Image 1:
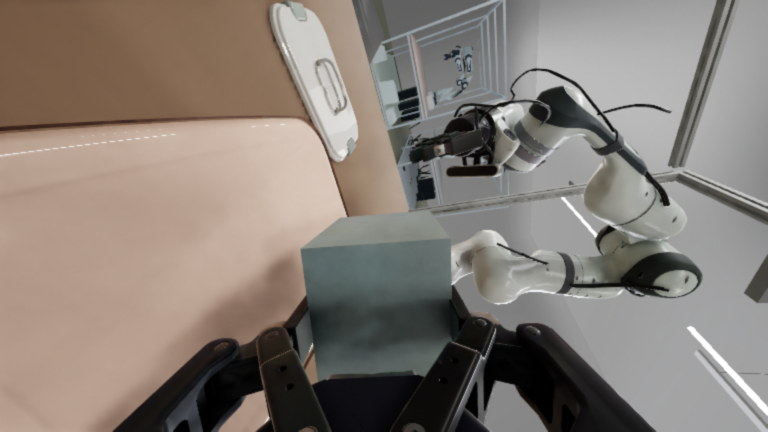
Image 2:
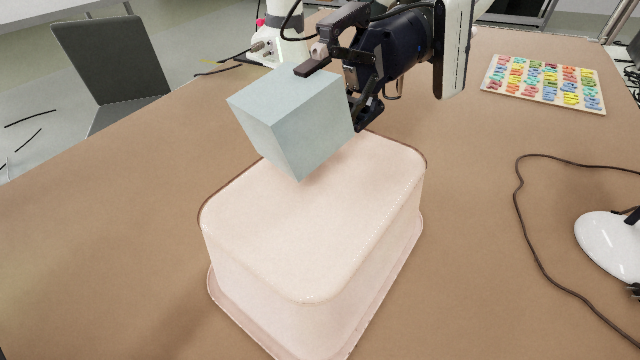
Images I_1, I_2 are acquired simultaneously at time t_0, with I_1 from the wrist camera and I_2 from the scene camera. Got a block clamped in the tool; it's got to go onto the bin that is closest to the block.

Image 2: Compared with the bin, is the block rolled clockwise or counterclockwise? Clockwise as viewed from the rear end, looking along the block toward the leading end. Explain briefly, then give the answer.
Across its leading end, its midline runs from (276, 167) to (330, 123)
Matched to the bin, that would run from (281, 169) to (325, 121)
So it's rolled about 12° clockwise
Answer: Clockwise
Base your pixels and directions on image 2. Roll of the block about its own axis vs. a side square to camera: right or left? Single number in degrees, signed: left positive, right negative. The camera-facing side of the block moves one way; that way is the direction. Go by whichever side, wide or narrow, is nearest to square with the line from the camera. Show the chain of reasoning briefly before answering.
Across its leading end, its midline runs from (276, 167) to (330, 123)
Square to the camera, that would run from (270, 158) to (338, 130)
So it's rolled about 25° right
Answer: -25
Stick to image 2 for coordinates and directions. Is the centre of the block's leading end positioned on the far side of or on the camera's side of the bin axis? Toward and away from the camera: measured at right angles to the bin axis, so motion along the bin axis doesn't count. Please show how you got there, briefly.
Image 2: leading end at (304, 144), bin at (321, 183)
Image 1: leading end at (331, 288), bin at (274, 251)
Let g be the gap along the axis, d the offset away from image 2's camera, and s the offset to the right in image 2
s ≈ -19.1 mm
In image 2 it looks 47.6 mm out along the axis: 0.71 g + 0.71 d + 0.03 s = 47.6
In image 1 it looks 35.7 mm out along the axis: 0.74 g - 0.27 d - 0.62 s = 35.7
Solving: g = 41.8 mm, d = 26.1 mm
Answer: Far side
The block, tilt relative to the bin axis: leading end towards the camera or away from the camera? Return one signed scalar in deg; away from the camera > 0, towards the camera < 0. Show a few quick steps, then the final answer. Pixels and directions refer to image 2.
Leading end at (304, 144)
50 mm back along its center line: (290, 111)
If it were straight, that would be at (301, 108)
The difference has a component of 1.2 px towards the camera
At about 0.47 px/mm, that's 1.2 / 0.47 = 2.6 mm
Its rear end leans asin(2.6 / 50) = 3° that way, so its leading end points away from the camera
Answer: 3
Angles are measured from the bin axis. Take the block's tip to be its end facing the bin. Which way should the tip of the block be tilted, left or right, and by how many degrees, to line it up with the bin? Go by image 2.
Left, 15 degrees
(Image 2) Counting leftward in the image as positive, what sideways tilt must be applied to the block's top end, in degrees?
-15°
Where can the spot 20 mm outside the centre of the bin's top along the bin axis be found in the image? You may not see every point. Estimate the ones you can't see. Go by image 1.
(296, 248)
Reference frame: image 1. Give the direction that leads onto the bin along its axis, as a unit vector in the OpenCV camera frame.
[-0.94, 0.14, 0.30]
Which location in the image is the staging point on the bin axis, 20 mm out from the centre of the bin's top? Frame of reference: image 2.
(321, 171)
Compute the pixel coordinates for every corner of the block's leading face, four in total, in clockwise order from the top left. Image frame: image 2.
(257, 152), (308, 113), (355, 135), (298, 183)
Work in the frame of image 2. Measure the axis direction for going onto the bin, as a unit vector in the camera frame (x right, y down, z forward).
[0.02, 0.72, 0.70]
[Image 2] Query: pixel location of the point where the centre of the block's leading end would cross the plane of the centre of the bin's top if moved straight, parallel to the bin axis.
(306, 170)
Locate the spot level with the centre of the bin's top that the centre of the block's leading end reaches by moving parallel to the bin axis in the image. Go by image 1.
(283, 290)
